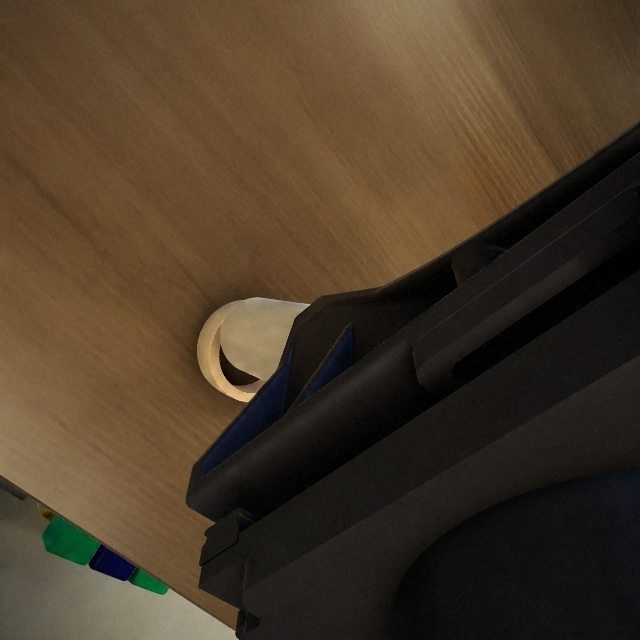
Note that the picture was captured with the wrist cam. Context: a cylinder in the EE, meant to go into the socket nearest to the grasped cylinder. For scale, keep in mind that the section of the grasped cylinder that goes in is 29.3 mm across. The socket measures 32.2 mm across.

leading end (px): (256, 335)
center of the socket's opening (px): (257, 353)
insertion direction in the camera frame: [-0.51, -0.12, 0.85]
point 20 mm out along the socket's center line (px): (280, 361)
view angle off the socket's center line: 27°
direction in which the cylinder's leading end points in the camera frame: [-0.44, -0.09, 0.89]
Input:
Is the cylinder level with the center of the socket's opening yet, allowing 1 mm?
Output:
no
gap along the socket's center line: 6.6 mm
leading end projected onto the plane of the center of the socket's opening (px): (248, 332)
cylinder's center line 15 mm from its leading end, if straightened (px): (273, 340)
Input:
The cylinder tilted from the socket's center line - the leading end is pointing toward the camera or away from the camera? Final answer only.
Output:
away
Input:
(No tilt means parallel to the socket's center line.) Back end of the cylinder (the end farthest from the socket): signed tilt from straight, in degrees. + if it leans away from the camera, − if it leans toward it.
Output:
-5°
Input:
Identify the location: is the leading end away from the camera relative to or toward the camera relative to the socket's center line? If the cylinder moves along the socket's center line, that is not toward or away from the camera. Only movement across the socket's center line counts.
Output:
toward
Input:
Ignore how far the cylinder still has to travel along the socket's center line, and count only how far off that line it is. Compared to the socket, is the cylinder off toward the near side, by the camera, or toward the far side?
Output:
Toward the near side, 6.8 mm.
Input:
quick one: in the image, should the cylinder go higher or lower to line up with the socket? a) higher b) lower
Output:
b
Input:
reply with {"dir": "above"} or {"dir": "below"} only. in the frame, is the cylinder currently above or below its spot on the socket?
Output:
{"dir": "above"}
